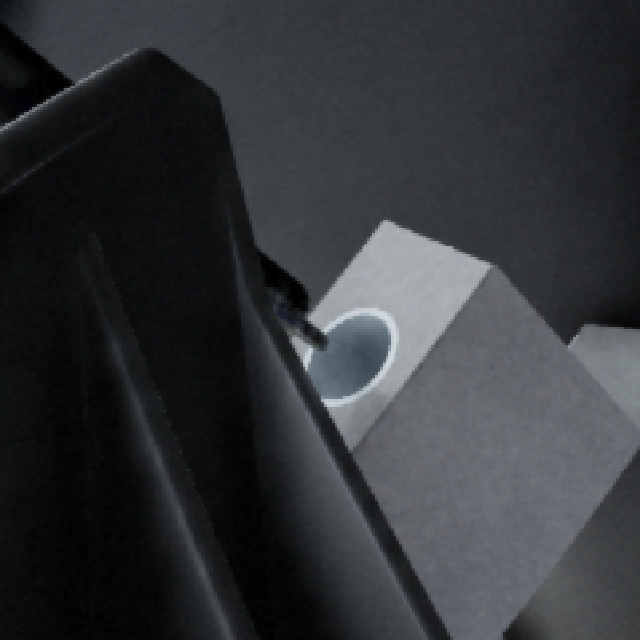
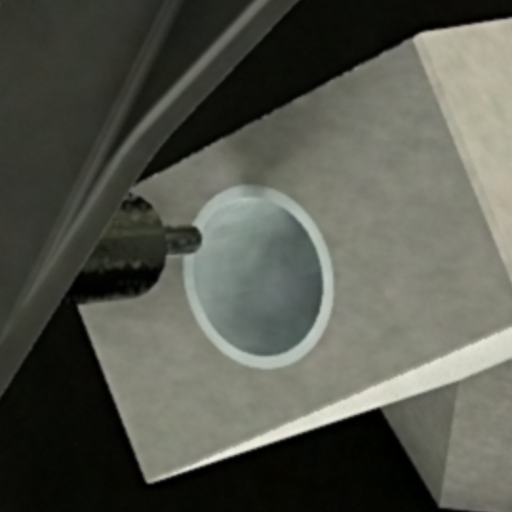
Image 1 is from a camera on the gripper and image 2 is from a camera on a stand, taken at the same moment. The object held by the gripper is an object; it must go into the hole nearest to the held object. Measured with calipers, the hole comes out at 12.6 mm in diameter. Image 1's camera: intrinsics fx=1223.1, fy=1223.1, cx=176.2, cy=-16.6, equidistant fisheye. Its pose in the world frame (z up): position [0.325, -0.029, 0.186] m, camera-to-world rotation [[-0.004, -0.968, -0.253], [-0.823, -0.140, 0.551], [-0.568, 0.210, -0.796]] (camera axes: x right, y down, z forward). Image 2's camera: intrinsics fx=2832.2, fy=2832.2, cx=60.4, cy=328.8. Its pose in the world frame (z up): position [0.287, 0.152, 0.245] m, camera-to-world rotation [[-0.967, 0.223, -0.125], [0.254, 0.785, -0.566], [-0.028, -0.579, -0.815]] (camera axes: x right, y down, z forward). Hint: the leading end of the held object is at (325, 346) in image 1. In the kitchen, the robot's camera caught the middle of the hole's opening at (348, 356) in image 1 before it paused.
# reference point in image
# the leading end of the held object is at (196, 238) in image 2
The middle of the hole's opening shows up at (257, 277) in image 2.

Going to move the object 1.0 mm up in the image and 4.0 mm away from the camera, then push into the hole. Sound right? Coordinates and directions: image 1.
Not yet. Tilt the object's rear end 3.4° up in the image and 4.3° away from the camera, pivoting on its leading end. Then make that move, and guide it straight in.
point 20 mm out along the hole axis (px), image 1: (254, 269)
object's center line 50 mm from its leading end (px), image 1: (31, 113)
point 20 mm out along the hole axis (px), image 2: (94, 319)
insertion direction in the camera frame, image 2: [0.64, -0.17, 0.75]
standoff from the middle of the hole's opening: 7.2 mm
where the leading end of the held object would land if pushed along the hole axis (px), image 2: (253, 225)
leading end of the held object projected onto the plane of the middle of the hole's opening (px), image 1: (358, 376)
